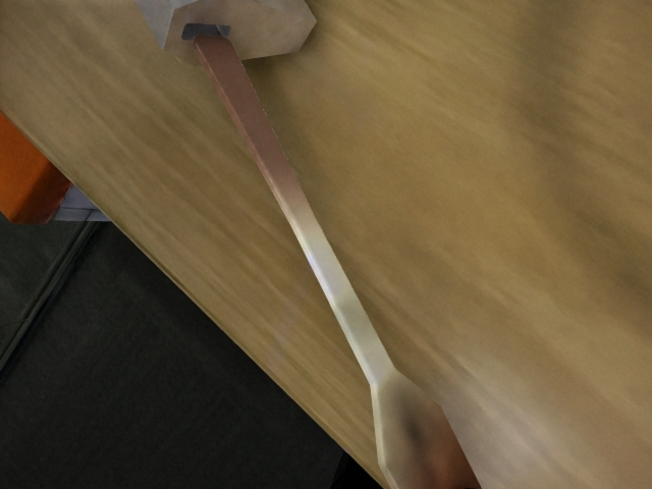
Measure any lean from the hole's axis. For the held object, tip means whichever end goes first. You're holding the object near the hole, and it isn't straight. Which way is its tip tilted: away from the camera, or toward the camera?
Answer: away
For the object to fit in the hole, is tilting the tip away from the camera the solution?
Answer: No
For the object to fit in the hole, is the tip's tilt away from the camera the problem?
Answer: Yes
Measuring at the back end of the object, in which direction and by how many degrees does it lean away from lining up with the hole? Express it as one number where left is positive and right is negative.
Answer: +2°
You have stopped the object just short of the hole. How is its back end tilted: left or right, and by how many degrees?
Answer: Left, 2°
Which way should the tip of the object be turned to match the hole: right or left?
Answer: Left
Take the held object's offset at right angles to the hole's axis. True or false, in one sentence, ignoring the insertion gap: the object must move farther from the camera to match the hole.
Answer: False, it must not move farther from the camera.
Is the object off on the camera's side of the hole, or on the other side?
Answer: the other side
